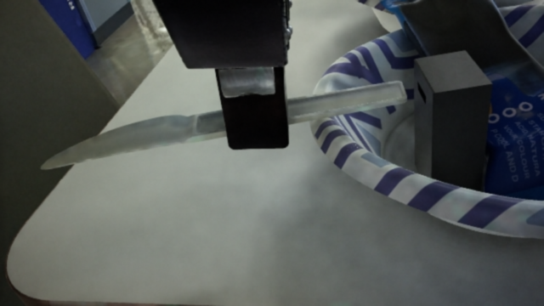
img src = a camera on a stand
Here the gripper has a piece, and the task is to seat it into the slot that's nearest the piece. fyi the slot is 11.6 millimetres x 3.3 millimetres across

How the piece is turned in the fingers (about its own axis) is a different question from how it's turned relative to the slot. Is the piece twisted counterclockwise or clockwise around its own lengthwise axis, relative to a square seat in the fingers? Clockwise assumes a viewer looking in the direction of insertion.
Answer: Clockwise
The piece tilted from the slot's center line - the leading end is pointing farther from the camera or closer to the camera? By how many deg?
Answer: Closer, 1°
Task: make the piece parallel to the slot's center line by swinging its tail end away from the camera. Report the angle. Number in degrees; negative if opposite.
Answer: -1
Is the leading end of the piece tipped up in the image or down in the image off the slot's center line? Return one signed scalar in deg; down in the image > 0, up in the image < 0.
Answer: -1
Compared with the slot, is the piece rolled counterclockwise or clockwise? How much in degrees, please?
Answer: Clockwise, 12°
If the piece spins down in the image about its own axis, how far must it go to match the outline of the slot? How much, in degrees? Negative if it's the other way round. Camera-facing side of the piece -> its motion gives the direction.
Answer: -12
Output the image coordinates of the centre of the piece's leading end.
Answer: [404, 91]
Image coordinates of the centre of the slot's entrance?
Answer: [421, 92]
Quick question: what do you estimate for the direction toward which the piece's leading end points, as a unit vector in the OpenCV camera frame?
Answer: [0.97, -0.17, -0.15]
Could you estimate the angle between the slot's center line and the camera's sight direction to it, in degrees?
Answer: 78°
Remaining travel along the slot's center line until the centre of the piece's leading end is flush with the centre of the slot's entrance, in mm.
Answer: 5.9 mm
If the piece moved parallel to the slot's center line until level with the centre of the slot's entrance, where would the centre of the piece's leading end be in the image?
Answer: [421, 88]
